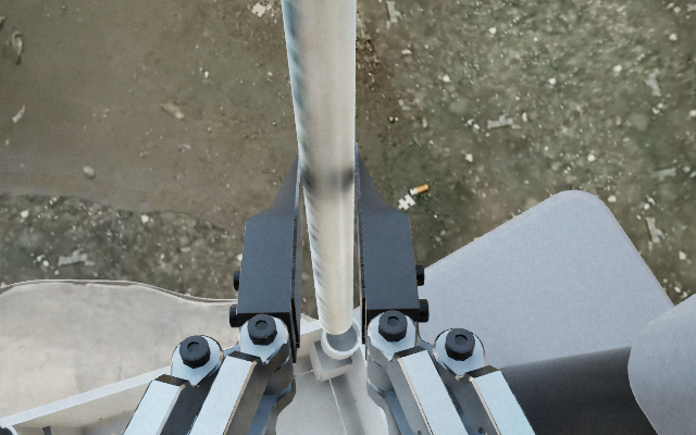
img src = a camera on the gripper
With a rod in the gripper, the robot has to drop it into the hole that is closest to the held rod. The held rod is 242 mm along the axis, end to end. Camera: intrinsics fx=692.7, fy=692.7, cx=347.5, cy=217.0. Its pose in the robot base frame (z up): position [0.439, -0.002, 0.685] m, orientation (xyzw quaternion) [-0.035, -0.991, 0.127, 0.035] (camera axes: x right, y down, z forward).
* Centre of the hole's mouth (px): (342, 334)
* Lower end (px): (335, 318)
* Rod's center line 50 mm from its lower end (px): (333, 272)
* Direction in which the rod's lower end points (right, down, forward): [0.00, 0.46, 0.89]
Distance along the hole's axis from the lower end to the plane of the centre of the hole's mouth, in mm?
Unclear from nearly end-on: about 10 to 43 mm. A look from the side would help.
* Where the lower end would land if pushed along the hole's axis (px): (333, 324)
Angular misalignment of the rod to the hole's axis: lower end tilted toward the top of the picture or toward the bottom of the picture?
Down
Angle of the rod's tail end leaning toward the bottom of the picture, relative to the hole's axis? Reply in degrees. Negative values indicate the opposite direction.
-13
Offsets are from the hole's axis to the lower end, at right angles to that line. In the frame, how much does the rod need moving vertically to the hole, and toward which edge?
4.8 mm, toward the bottom edge
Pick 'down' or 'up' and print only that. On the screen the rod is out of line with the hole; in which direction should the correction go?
down
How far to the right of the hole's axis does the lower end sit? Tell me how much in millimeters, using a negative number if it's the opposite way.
-4.0
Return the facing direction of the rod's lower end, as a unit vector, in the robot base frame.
[-0.04, 0.23, -0.97]
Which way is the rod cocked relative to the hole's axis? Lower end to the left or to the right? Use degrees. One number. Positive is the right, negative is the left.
+4
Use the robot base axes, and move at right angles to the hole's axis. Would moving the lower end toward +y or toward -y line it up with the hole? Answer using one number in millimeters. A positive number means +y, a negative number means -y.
+5.1
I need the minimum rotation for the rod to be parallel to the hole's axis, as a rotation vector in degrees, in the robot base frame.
[-13, -3, 0]
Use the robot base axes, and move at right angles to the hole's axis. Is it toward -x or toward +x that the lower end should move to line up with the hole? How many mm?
-x, 3.7 mm
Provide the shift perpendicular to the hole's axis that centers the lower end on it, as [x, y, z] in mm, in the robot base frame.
[-3.7, 5.1, 0.0]
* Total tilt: 13°
